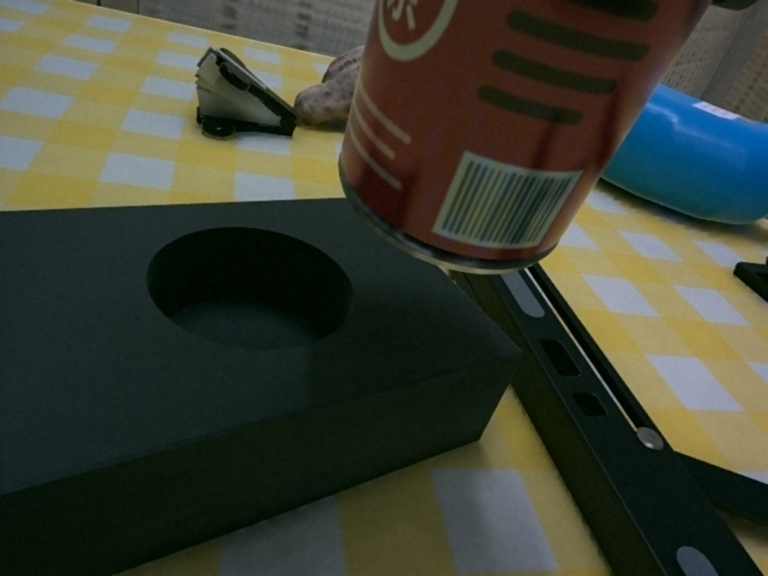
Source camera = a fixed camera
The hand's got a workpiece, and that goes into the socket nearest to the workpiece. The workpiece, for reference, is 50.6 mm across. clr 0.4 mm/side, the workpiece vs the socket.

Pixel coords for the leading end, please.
(450, 193)
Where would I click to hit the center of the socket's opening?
(255, 280)
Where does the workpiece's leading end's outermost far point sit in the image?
(453, 135)
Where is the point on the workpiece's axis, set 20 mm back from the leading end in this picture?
(484, 111)
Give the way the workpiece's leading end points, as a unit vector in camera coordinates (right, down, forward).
[-0.25, 0.67, 0.70]
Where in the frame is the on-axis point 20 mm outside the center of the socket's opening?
(265, 212)
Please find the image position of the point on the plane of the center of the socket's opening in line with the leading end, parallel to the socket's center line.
(404, 324)
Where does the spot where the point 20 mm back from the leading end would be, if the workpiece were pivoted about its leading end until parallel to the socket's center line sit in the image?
(481, 104)
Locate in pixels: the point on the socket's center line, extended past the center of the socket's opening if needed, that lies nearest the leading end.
(276, 141)
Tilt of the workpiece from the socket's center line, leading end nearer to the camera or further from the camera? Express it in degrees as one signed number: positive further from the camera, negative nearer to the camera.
10.8
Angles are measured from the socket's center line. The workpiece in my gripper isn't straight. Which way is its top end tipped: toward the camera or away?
Toward the camera.
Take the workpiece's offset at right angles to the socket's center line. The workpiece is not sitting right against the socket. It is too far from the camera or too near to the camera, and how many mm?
Too near to the camera, by 3.1 mm.
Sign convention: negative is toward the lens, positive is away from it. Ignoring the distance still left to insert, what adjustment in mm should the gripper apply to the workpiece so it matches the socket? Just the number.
3.1
